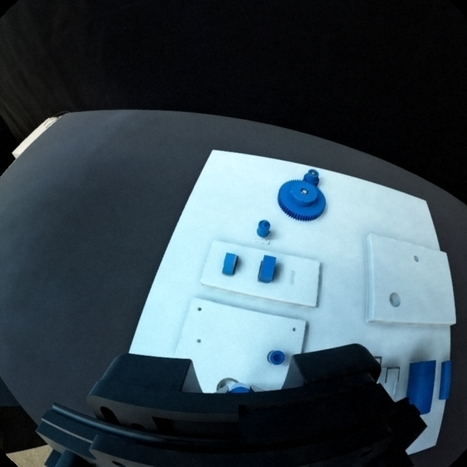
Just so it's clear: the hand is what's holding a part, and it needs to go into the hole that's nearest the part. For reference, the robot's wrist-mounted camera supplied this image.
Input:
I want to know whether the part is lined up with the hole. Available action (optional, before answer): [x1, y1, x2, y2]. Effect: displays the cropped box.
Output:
[180, 340, 280, 440]
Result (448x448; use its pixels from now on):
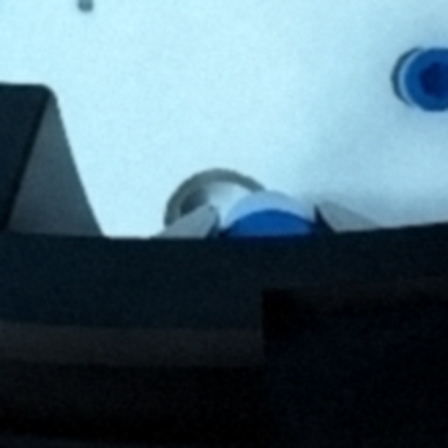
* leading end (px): (267, 230)
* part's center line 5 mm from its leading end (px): (267, 233)
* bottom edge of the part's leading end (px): (267, 270)
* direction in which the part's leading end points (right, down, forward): [0.02, 0.58, 0.81]
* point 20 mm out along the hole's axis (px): (217, 239)
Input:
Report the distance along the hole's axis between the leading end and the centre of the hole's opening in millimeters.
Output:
Unclear when looking along the axis: roughly 4 to 25 mm. A look from the side would help.
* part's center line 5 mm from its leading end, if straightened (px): (267, 235)
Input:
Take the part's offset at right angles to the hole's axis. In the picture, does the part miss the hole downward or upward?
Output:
It misses upward in the picture.
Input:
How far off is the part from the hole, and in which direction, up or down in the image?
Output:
1.0 mm up
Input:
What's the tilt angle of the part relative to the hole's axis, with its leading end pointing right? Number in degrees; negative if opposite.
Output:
0
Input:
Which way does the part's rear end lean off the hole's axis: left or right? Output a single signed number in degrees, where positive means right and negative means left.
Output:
0
